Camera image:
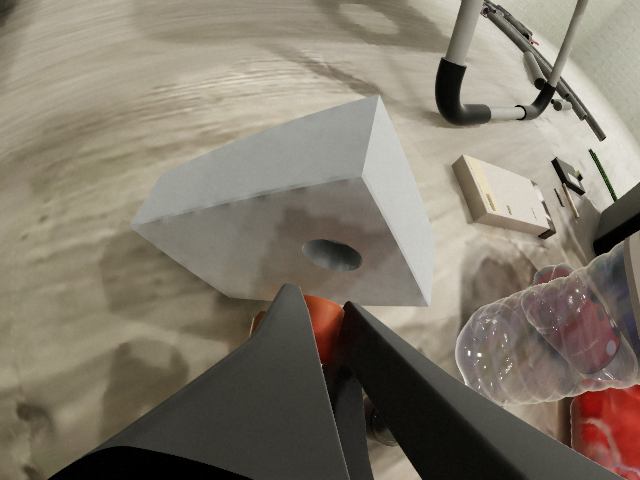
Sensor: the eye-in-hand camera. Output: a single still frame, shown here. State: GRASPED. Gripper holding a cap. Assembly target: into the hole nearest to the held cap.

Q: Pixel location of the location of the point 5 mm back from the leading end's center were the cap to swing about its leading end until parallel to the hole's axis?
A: (313, 323)
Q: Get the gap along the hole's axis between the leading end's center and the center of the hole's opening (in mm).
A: 11.2 mm
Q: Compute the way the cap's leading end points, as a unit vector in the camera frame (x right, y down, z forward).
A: [0.25, -0.87, 0.42]
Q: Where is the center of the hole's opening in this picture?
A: (332, 256)
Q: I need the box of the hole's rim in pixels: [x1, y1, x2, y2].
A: [302, 239, 362, 271]
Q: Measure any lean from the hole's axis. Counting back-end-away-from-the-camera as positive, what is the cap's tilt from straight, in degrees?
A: 5 degrees
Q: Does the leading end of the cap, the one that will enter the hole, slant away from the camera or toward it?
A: toward
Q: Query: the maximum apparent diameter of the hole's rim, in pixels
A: 62 px
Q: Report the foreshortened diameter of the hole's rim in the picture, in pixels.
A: 29 px
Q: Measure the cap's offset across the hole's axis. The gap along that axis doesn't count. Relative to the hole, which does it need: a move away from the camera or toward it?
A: toward
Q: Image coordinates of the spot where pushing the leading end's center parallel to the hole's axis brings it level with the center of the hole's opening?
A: (330, 260)
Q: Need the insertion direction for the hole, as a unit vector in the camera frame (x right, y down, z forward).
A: [0.24, -0.83, 0.50]
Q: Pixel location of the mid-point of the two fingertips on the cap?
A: (312, 314)
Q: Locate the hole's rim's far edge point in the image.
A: (328, 269)
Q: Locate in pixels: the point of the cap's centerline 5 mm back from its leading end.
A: (313, 323)
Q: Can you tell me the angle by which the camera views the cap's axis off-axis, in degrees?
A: 77°
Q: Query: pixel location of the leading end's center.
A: (319, 302)
